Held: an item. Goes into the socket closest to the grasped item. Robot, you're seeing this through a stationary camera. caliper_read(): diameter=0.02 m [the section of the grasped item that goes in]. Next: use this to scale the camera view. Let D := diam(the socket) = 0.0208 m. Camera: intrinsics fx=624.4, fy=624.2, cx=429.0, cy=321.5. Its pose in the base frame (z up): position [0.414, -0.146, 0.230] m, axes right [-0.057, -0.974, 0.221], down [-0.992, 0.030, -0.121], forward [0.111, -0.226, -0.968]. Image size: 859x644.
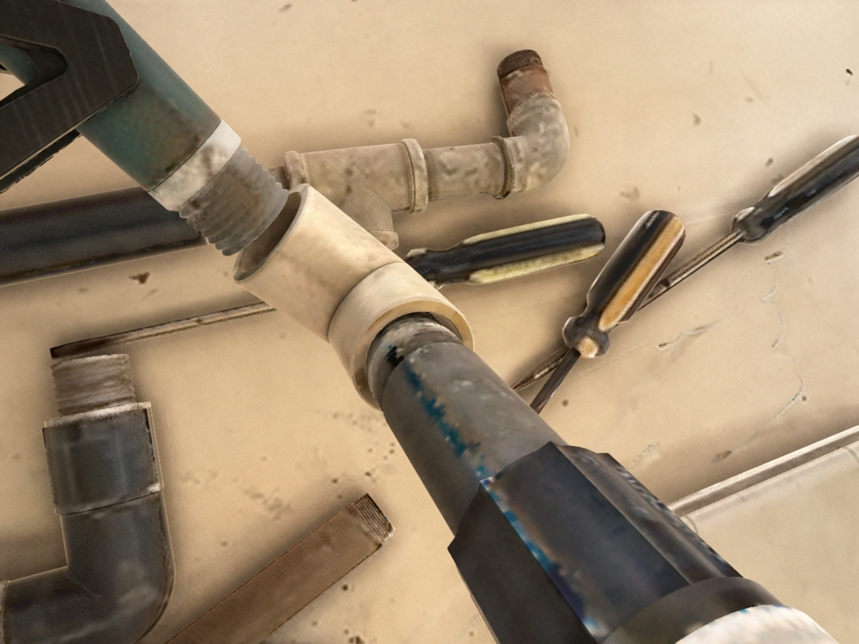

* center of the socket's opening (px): (269, 231)
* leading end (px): (256, 223)
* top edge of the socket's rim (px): (297, 193)
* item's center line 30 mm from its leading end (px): (143, 115)
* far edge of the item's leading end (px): (247, 216)
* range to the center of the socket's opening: 14.5 cm
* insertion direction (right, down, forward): [0.68, 0.52, 0.52]
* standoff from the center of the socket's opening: 3 mm
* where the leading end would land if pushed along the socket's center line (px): (268, 232)
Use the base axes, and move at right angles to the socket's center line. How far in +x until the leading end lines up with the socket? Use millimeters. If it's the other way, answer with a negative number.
0
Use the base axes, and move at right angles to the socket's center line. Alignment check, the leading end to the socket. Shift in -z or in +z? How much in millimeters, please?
0 mm
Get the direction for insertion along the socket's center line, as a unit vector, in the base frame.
[-0.49, -0.77, -0.41]
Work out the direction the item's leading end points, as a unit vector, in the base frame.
[-0.59, -0.68, -0.43]
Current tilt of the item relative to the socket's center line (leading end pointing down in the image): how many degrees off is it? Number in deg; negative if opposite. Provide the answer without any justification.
7.5
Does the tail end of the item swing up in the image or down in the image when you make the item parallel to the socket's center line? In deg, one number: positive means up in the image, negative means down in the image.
-7.5
